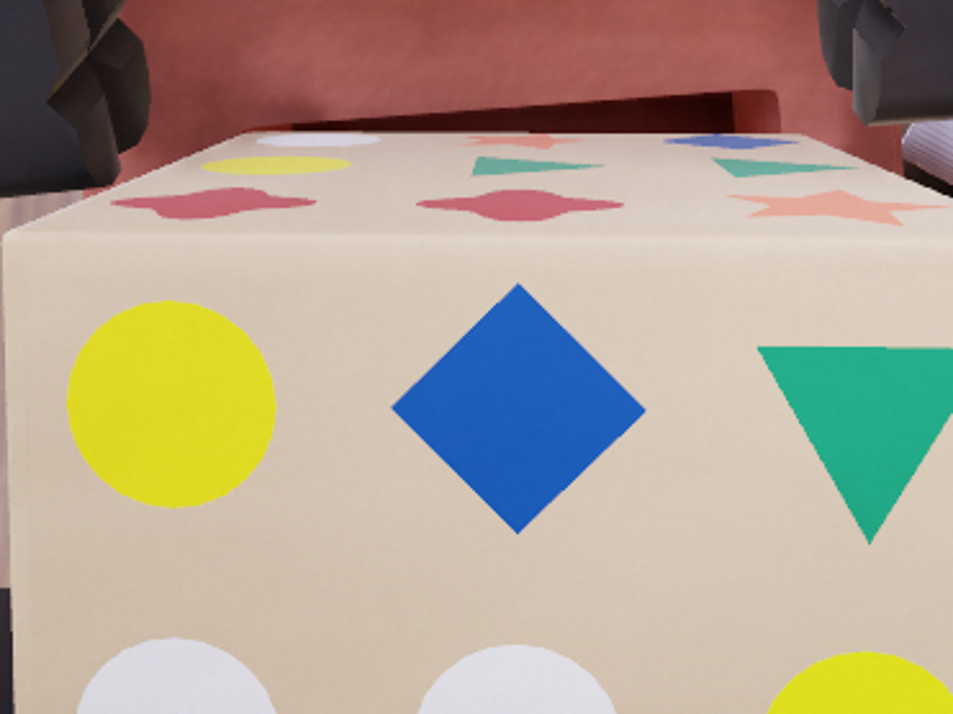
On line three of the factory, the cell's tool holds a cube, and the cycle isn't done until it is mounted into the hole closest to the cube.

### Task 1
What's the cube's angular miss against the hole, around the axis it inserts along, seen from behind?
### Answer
4 degrees clockwise
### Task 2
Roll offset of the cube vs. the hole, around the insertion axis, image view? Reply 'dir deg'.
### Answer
cw 4
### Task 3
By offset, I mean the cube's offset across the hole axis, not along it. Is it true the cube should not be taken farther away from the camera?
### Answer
Yes
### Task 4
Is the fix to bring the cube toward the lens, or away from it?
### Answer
Toward the lens, 1 mm.
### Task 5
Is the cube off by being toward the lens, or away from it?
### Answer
Away from the lens, 1 mm.
